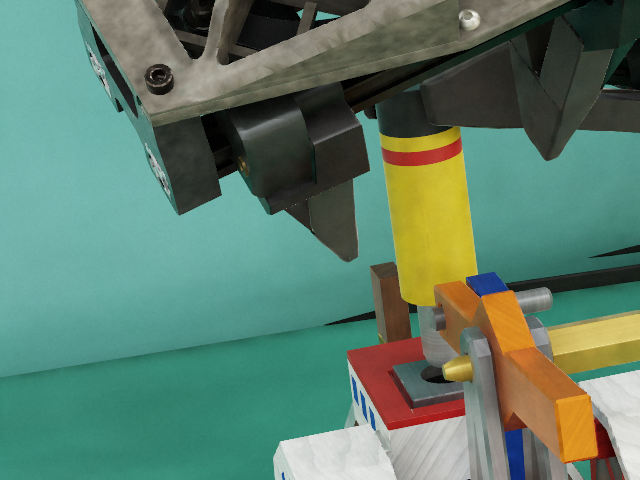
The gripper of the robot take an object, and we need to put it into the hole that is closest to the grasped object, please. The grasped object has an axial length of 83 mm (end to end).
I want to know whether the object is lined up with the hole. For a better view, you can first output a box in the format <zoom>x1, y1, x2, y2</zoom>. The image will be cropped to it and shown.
<zoom>350, 170, 600, 420</zoom>
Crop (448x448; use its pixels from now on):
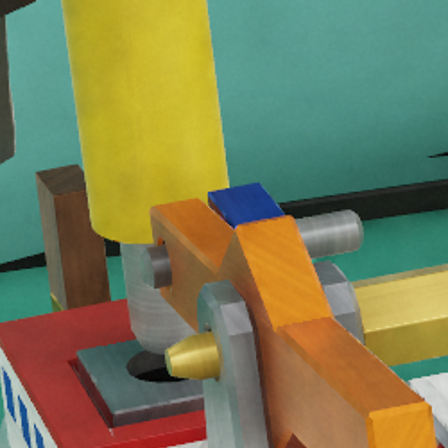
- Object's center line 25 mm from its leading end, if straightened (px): (160, 192)
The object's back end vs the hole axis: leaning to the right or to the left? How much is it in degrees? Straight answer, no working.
1° left
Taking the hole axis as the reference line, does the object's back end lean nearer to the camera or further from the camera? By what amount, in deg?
0°
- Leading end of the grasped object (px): (177, 339)
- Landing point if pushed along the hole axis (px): (178, 350)
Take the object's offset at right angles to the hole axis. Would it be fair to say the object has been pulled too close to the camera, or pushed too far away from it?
pushed
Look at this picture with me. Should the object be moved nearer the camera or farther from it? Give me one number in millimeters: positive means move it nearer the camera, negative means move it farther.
+4.5 mm
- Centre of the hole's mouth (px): (172, 362)
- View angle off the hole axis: 66°
